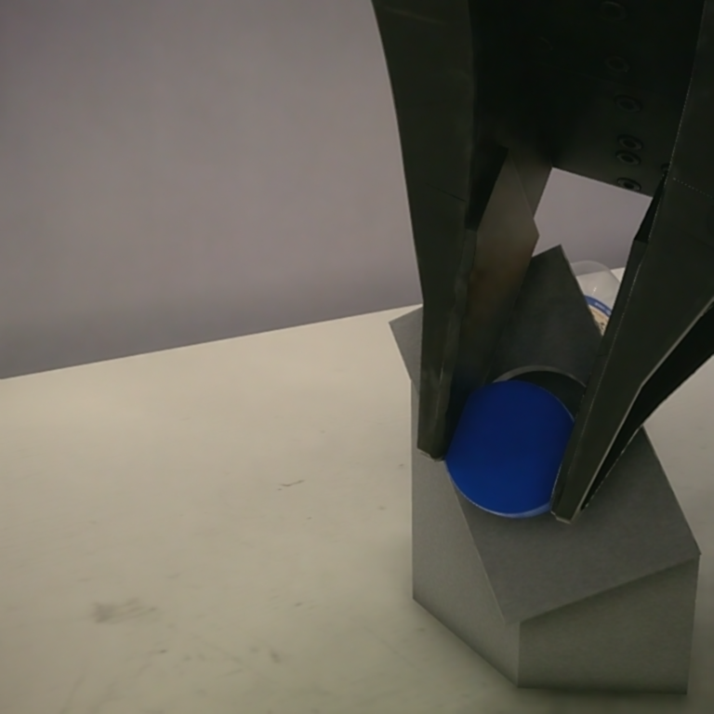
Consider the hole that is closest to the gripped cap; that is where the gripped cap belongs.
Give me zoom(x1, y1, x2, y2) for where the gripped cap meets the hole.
zoom(370, 330, 670, 630)
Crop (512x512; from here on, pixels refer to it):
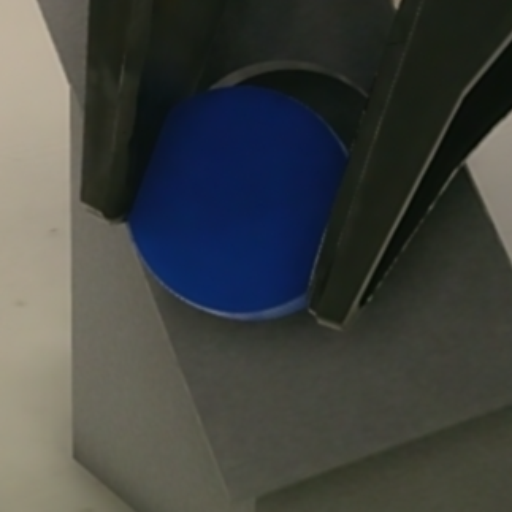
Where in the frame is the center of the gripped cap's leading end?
x=250, y=207
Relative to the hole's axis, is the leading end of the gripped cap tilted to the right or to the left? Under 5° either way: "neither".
neither
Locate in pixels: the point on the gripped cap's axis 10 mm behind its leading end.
x=238, y=198
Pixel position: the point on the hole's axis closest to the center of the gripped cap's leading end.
x=270, y=162
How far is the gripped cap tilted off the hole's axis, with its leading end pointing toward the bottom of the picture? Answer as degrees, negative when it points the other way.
1
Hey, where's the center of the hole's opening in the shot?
x=282, y=172
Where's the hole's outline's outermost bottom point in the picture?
x=286, y=288
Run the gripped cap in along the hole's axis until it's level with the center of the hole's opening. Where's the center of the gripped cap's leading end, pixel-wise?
x=263, y=215
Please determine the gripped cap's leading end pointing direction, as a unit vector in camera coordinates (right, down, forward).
[0.31, 0.21, 0.93]
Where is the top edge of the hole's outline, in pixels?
x=278, y=60
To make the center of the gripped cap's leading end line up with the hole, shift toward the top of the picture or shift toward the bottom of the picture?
up
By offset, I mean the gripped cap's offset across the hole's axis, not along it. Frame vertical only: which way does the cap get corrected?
Toward the top
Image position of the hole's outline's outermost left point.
x=169, y=177
